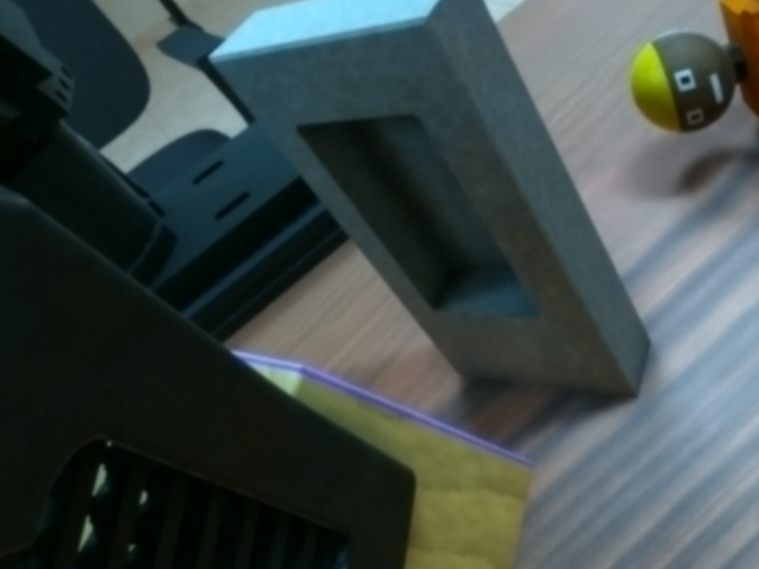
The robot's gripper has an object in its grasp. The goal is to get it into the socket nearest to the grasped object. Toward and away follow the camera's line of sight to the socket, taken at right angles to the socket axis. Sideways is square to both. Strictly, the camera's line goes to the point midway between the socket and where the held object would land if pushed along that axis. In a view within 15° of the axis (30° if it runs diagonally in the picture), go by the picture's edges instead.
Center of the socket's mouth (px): [425, 228]
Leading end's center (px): [370, 406]
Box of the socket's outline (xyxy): [292, 113, 543, 319]
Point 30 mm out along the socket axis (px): [360, 346]
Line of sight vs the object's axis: 86°
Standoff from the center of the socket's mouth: 43 mm
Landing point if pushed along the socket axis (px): [469, 211]
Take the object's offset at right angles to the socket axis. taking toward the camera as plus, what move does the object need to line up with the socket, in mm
-14 mm
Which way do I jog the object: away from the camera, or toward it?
away
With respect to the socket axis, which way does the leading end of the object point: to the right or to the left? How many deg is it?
9° left
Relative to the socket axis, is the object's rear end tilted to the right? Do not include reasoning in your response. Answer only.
Yes
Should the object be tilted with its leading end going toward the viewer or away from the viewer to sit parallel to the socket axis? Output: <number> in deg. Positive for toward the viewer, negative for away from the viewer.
-13
